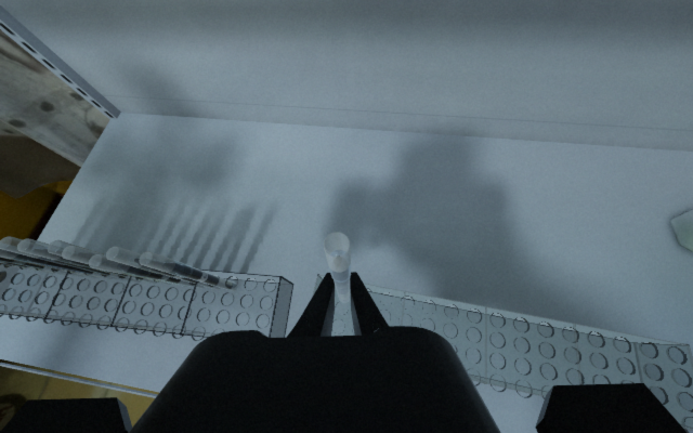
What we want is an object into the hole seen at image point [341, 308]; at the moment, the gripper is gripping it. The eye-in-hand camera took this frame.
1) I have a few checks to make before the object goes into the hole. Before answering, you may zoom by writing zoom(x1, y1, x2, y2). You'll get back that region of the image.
zoom(300, 250, 410, 360)
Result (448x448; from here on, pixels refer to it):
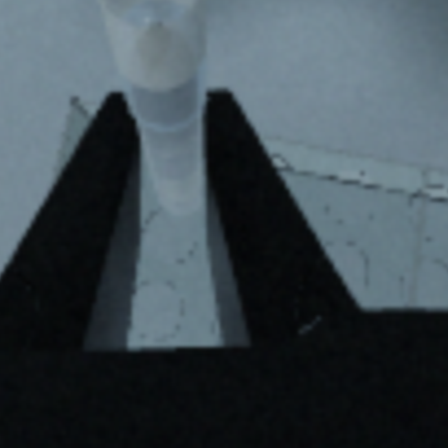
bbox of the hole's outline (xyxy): [143, 207, 196, 263]
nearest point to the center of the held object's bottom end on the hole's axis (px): [154, 224]
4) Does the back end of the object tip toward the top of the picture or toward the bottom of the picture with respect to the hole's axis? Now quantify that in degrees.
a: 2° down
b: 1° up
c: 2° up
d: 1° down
c
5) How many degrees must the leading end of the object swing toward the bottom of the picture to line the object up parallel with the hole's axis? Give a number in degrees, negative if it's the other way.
-2
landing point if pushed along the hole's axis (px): [193, 205]
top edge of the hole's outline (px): [169, 207]
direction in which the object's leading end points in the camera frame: [0.02, 0.42, 0.91]
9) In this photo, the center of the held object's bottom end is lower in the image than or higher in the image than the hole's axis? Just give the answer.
higher
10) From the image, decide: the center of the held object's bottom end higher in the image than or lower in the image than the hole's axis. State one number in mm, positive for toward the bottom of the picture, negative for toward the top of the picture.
-6
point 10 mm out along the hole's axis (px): [164, 231]
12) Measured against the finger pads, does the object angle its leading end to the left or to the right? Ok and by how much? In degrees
0°
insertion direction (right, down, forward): [0.09, 0.39, 0.92]
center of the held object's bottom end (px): [181, 190]
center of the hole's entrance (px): [169, 235]
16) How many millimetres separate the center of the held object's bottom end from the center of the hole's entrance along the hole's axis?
Can't tell exactly from nearly end-on: roughly 11 to 37 mm. A side view would help.
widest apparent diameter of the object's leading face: 50 px
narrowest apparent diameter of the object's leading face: 47 px
